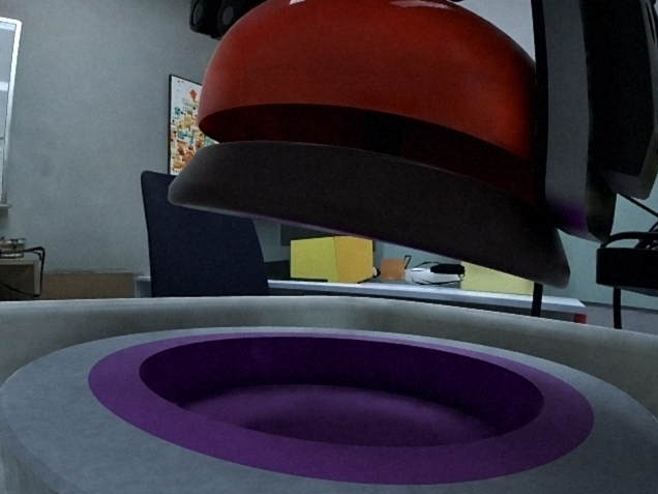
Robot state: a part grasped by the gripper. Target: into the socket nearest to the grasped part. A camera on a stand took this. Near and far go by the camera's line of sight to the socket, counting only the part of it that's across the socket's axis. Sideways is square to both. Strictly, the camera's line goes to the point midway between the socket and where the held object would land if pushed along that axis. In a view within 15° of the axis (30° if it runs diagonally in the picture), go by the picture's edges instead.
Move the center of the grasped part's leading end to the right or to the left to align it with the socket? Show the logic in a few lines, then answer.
Lower end at [365, 241], socket at [340, 367]
Gap along the axis ≈ 22.7 mm
Pushed straight in, it lands at [359, 368]
Its miss has a component of 18.4 px to the right
Scale that way ≈ 5.39 px/mm
Offset = 18.4 / 5.39 = 3.4 mm
Answer: left
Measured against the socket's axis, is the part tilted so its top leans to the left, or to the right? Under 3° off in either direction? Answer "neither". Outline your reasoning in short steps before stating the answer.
Lower end at [365, 241]
30 mm back along its center line: [386, 80]
If it were straight, that would be at [357, 83]
The difference has a component of 28.7 px to the right
At about 5.32 px/mm, that's 28.7 / 5.32 = 5.4 mm
Its top leans asin(5.4 / 30) = 10° that way, so its lower end points to the left
Answer: right
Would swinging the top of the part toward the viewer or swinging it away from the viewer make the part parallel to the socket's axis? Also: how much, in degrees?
5° away
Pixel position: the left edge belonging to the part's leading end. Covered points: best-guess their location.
[180, 207]
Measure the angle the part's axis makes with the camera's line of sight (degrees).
90
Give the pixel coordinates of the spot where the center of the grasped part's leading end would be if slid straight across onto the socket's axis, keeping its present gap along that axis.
[346, 240]
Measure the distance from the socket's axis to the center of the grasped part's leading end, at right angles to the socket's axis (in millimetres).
3.4
